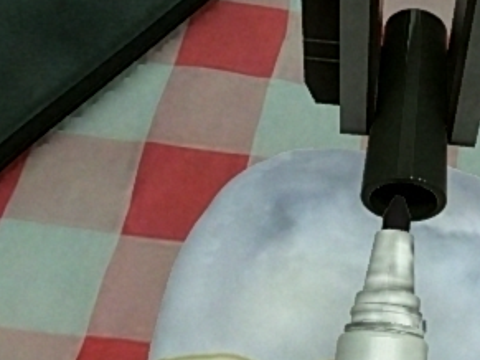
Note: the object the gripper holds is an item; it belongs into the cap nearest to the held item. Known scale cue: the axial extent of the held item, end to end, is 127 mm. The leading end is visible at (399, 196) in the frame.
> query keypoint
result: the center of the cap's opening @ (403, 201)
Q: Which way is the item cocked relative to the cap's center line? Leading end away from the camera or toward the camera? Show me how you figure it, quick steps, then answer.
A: If it were straight, the item would be seen about 59° from end-on
It's seen about 70° from end-on
Its back end leans 70 - 59 = 11° away from the camera, so its leading end points toward the camera
Answer: Toward

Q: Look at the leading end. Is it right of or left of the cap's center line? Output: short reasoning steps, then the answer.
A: Leading end at (399, 196), cap at (403, 201)
Gap along the axis ≈ 1.1 mm
Pushed straight in, it lands at (399, 191)
Its miss has a component of 4.7 px left
Scale that way ≈ 5.38 px/mm
Offset = 4.7 / 5.38 = 0.9 mm
Answer: Left

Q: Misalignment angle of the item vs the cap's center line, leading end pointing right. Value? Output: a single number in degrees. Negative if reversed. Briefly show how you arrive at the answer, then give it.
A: Leading end at (399, 196)
20 mm back along its center line: (387, 302)
If it were straight, that would be at (391, 295)
The difference has a component of 3.7 px left
At about 5.79 px/mm, that's 3.7 / 5.79 = 0.6 mm
Its back end leans asin(0.6 / 20) = 2° that way, so its leading end points right
Answer: +2

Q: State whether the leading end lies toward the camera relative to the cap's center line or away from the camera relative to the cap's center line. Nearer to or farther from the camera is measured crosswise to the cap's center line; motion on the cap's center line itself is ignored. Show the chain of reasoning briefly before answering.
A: Leading end at (399, 196), cap at (403, 201)
Gap along the axis ≈ 1.1 mm
Pushed straight in, it lands at (399, 191)
Its miss has a component of 9.8 px toward the camera
Scale that way ≈ 2.77 px/mm
Offset = 9.8 / 2.77 = 3.5 mm
Answer: Toward

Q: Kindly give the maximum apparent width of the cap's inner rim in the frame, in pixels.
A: 68 px

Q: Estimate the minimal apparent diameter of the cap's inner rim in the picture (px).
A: 34 px

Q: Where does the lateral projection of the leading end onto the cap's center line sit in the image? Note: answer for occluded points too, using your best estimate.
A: (403, 206)
